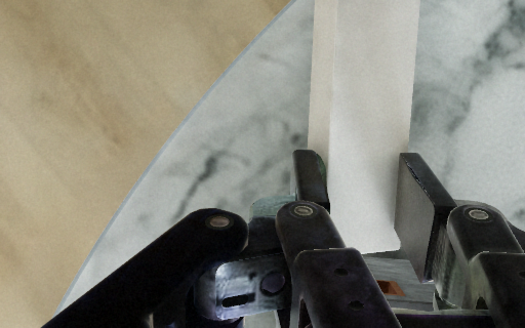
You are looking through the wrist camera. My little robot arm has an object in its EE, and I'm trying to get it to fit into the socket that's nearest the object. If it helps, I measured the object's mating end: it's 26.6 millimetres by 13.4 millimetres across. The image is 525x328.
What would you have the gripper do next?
Swing the object's tail end 6° away from the camera, pivoting on its leading end. Twist it 25° clockwise, as seen from its tail end. Shift the object 1 mm right and 7 mm away from the camera. Then push it straight in.
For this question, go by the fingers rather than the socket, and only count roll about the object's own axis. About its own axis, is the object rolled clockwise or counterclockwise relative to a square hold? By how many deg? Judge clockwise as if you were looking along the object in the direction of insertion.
Counterclockwise, 21°
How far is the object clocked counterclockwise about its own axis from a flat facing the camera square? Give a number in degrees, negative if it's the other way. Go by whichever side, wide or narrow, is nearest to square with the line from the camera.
32
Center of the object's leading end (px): (351, 247)
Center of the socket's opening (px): (349, 284)
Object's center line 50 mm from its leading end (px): (361, 80)
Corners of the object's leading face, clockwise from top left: (301, 244), (375, 237), (400, 250), (322, 258)
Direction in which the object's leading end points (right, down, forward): [-0.04, 0.98, 0.17]
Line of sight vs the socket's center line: 75°
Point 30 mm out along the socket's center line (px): (357, 189)
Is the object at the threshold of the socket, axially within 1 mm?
No
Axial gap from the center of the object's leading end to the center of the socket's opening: 13 mm
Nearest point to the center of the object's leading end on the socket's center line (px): (353, 243)
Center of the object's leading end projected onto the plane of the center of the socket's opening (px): (347, 290)
